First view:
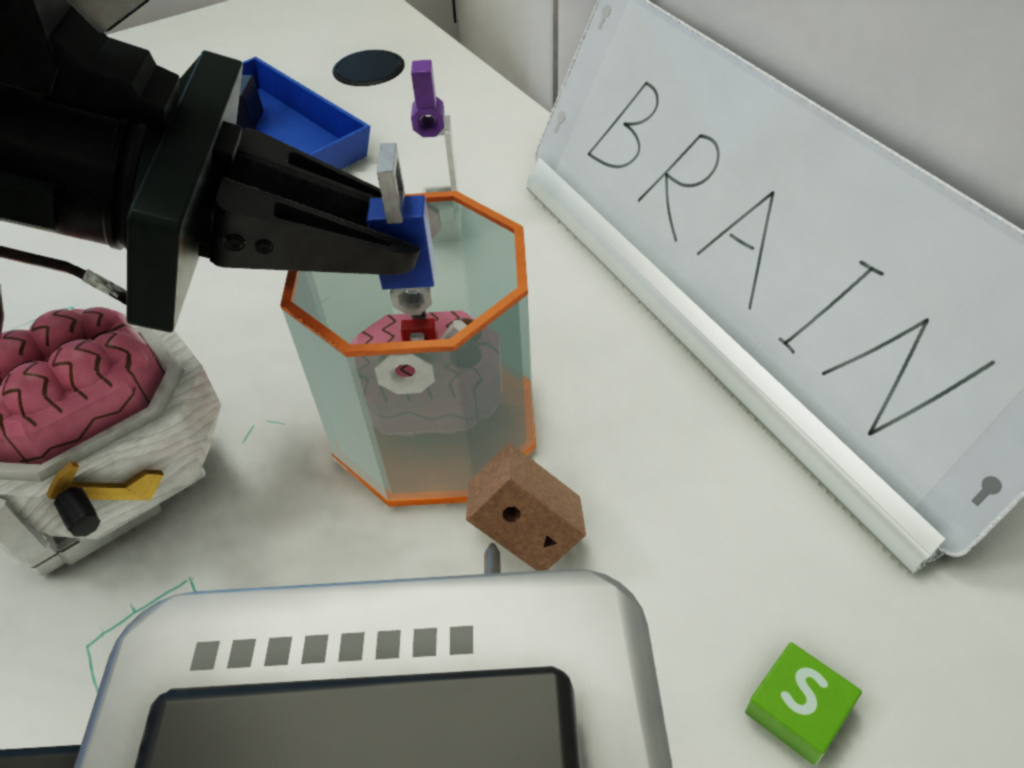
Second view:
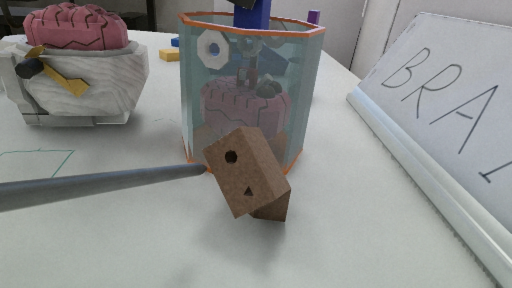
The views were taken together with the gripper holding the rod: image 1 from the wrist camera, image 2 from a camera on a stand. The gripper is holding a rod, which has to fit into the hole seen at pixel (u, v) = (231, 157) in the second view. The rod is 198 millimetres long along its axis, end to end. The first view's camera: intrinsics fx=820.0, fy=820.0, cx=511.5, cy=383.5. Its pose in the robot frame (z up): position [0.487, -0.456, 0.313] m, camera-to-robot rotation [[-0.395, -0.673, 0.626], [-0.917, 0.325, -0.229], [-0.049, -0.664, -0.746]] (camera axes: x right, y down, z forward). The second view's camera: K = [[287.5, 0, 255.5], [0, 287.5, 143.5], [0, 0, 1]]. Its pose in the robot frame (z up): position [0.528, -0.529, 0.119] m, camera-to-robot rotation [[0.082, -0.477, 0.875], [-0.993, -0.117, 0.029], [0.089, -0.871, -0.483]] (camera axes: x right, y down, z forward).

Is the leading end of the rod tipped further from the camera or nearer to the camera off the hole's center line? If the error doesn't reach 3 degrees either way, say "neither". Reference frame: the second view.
neither
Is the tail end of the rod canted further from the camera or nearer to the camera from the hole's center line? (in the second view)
nearer
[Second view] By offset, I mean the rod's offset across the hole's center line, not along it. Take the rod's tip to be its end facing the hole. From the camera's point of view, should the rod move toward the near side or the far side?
Toward the near side.
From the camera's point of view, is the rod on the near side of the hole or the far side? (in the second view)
The far side.
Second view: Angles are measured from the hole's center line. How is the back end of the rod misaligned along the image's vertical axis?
Tilted up
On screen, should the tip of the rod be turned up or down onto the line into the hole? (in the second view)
up
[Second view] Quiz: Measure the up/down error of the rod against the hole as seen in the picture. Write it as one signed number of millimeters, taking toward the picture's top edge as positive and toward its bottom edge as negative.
-3 mm
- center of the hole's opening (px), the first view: (511, 514)
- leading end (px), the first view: (492, 544)
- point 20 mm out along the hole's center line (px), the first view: (512, 545)
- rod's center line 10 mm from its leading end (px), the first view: (492, 560)
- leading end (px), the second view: (205, 168)
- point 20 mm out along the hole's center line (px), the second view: (211, 160)
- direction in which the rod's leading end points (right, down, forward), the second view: [0.34, 0.00, 0.94]
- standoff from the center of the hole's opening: 9 mm
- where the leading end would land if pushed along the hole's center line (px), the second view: (214, 166)
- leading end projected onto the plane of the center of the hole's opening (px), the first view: (492, 531)
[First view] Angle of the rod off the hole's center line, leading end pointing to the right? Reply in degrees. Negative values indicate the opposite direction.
-1
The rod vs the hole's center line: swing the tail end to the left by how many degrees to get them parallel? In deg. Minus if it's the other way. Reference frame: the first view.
1
